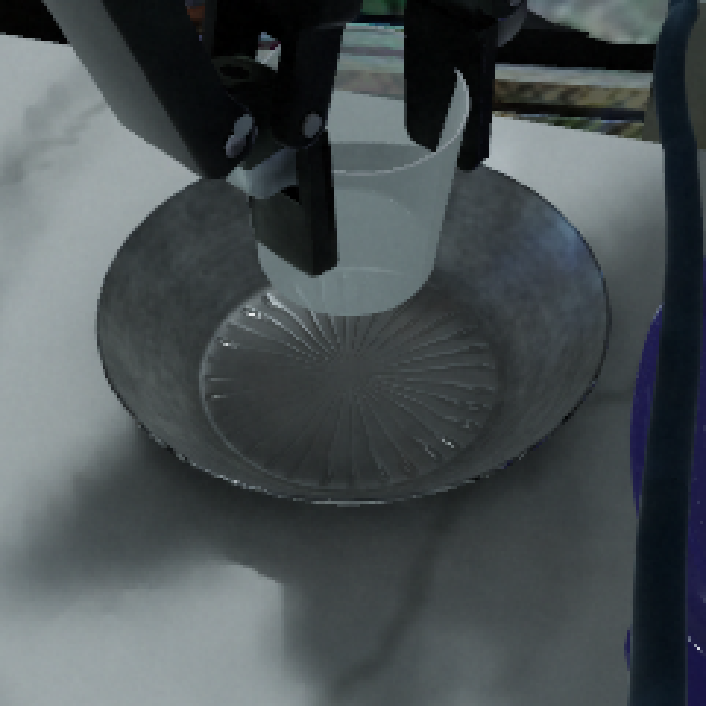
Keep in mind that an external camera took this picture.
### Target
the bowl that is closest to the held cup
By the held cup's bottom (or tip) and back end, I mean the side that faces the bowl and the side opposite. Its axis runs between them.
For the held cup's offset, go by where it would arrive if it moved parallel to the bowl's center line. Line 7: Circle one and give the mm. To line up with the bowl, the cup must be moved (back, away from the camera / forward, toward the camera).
Back, away from the camera, 9 mm

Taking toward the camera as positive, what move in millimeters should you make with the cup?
-9 mm

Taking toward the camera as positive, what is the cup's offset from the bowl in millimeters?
9 mm

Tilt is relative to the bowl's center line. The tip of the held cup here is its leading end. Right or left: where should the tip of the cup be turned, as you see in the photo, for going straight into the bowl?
right

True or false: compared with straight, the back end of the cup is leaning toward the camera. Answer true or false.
true

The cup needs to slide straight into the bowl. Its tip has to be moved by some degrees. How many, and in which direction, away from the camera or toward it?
5.7 degrees, toward the camera.
